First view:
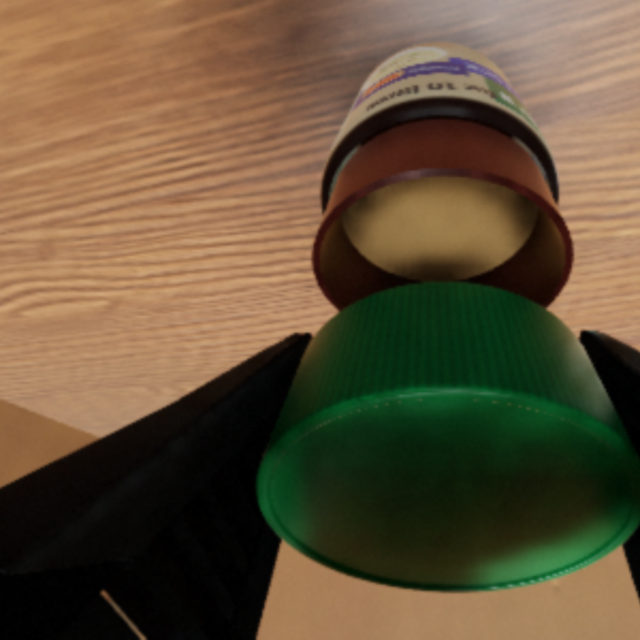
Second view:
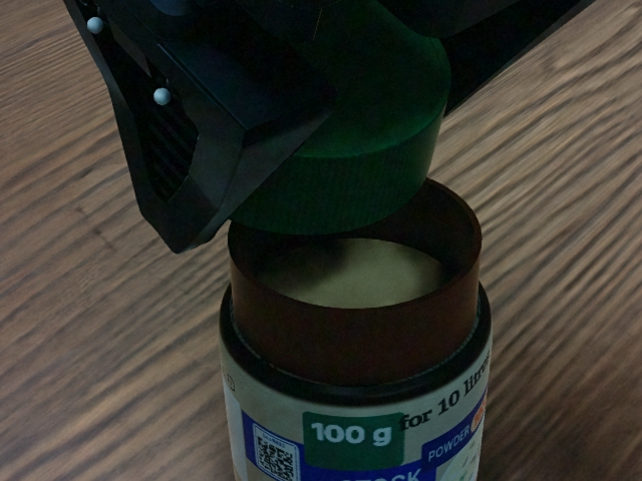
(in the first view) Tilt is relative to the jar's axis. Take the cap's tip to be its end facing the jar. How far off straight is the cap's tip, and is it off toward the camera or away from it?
15°, away from the camera
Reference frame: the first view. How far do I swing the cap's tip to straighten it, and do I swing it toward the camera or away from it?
15°, toward the camera
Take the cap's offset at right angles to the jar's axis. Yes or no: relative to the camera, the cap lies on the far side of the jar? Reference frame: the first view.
Yes
